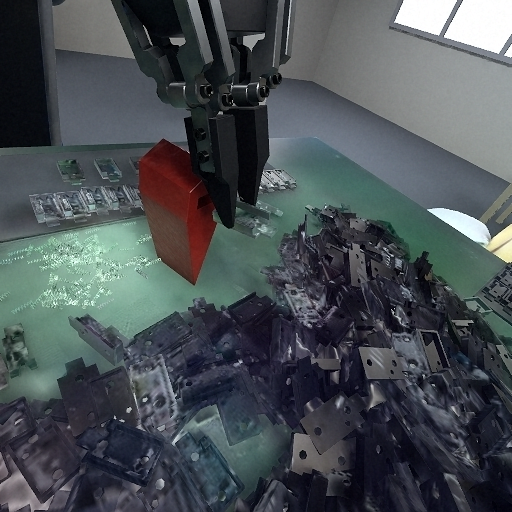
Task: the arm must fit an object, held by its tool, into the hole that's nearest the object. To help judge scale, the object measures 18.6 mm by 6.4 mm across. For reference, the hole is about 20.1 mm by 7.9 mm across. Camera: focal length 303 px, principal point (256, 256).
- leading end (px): (221, 208)
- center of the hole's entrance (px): (209, 198)
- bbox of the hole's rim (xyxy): [196, 188, 220, 209]
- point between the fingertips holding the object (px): (240, 221)
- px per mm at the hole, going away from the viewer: 0.9
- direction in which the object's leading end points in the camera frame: [-0.83, -0.39, 0.40]
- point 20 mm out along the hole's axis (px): (234, 214)
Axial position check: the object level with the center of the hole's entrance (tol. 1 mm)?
no
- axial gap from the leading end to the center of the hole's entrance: 8.9 mm
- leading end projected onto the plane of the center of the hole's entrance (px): (210, 201)
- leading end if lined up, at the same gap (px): (220, 205)
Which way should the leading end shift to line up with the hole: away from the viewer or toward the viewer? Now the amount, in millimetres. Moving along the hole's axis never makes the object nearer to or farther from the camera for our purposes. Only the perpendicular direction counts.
3.6 mm toward
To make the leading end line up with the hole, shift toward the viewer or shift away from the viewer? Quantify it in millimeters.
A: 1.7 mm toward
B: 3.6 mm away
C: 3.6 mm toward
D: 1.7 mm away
C
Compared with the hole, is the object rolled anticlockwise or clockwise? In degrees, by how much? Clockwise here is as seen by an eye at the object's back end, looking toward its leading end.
10° anticlockwise
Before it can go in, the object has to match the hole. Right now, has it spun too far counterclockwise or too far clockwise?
counterclockwise
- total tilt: 10°
